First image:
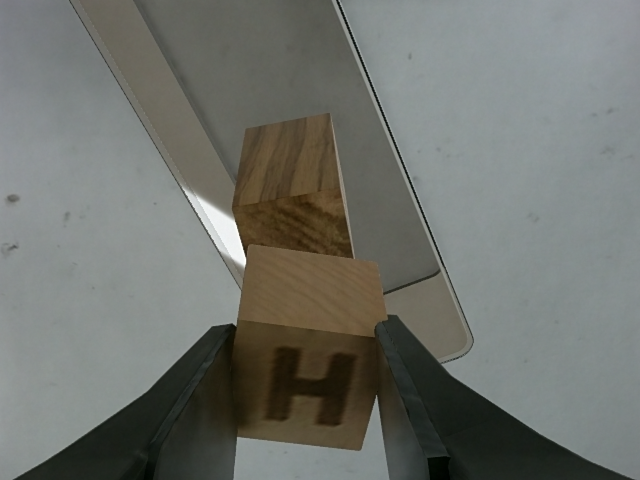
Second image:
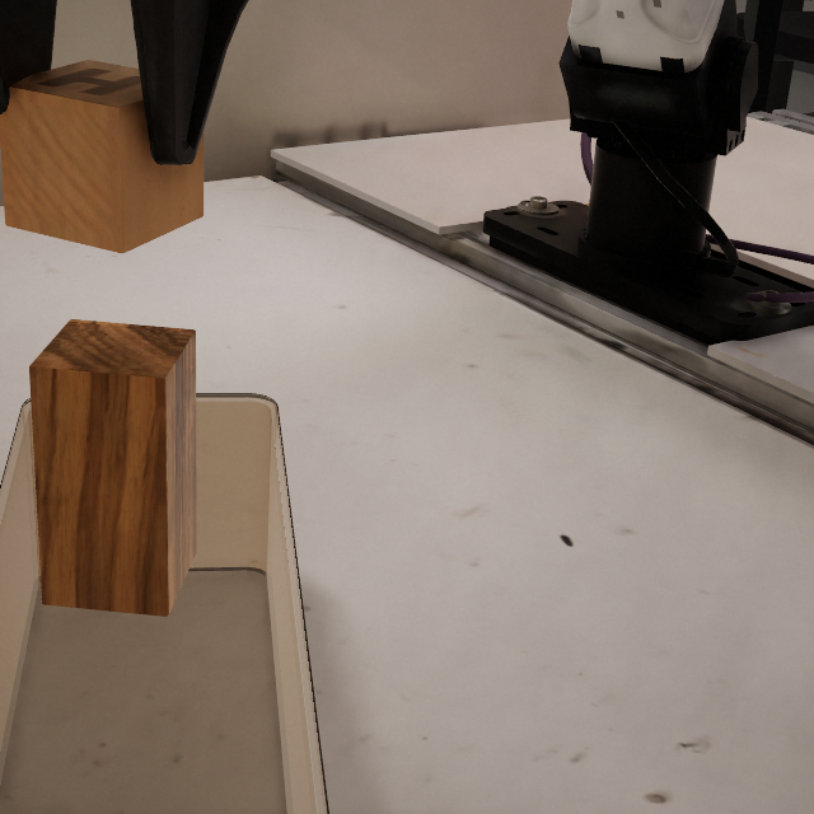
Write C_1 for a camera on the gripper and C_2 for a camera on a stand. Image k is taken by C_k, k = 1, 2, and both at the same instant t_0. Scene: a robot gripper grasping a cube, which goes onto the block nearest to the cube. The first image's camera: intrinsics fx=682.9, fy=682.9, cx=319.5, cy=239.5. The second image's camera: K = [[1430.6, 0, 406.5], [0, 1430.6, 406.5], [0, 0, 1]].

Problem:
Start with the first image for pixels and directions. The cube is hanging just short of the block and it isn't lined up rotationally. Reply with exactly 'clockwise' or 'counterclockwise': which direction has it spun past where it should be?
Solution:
clockwise

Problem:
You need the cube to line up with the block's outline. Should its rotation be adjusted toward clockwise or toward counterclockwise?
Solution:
It should be adjusted toward counterclockwise.

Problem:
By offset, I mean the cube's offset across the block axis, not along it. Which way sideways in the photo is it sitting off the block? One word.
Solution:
right

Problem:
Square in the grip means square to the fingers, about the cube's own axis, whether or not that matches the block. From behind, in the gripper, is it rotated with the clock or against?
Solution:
with
